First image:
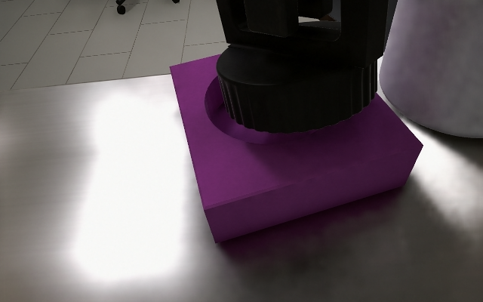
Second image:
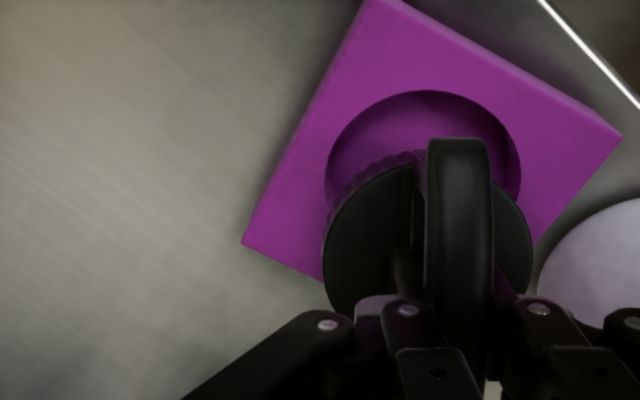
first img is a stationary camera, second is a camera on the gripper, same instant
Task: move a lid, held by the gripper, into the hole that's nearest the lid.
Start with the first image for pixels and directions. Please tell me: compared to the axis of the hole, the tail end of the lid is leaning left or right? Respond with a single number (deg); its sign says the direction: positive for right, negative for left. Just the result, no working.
-7.1
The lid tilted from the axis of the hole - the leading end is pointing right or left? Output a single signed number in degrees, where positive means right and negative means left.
7.1
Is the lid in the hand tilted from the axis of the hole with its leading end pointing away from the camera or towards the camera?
Towards
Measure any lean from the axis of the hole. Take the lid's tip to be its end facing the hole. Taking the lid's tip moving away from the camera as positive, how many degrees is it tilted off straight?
-11.6°
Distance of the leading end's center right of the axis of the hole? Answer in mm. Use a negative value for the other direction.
13.3
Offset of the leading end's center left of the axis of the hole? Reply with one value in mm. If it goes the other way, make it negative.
-13.3
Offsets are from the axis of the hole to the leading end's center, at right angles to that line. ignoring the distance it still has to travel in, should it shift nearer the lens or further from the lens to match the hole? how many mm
further from the lens, 12.7 mm
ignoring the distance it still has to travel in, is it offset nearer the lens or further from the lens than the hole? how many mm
nearer the lens, 12.7 mm
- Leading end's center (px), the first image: (297, 91)
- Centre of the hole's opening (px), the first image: (270, 94)
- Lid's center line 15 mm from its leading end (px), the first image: (294, 61)
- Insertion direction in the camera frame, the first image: [0.10, 0.65, 0.75]
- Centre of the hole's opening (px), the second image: (420, 184)
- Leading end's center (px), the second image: (418, 245)
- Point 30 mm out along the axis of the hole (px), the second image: (428, 226)
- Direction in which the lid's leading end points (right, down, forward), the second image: [0.01, -0.24, 0.97]
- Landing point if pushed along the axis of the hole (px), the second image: (415, 229)
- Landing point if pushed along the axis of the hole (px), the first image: (297, 110)
